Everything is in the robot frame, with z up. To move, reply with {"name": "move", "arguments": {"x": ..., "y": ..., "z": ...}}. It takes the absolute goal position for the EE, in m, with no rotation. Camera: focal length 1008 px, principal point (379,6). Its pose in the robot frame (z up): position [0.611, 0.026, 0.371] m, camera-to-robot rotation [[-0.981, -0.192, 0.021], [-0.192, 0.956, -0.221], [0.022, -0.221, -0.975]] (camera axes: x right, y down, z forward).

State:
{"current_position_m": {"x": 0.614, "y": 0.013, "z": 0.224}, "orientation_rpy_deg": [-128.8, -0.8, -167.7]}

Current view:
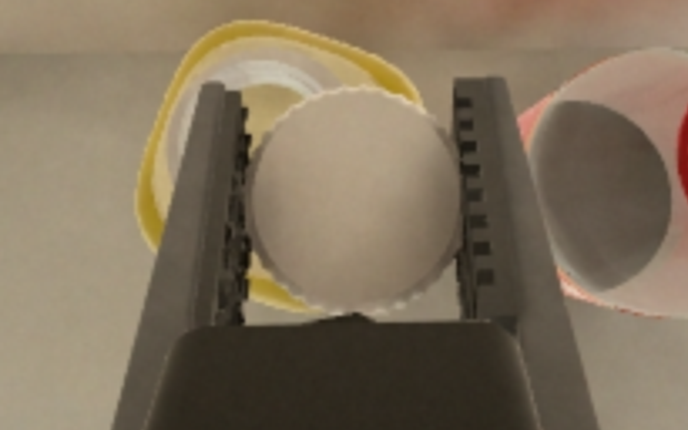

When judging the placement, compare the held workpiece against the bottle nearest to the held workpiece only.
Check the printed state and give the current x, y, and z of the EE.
{"x": 0.614, "y": 0.013, "z": 0.224}
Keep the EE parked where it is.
{"name": "move", "arguments": {"x": 0.614, "y": 0.013, "z": 0.224}}
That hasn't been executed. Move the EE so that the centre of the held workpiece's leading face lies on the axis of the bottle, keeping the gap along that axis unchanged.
{"name": "move", "arguments": {"x": 0.631, "y": 0.005, "z": 0.224}}
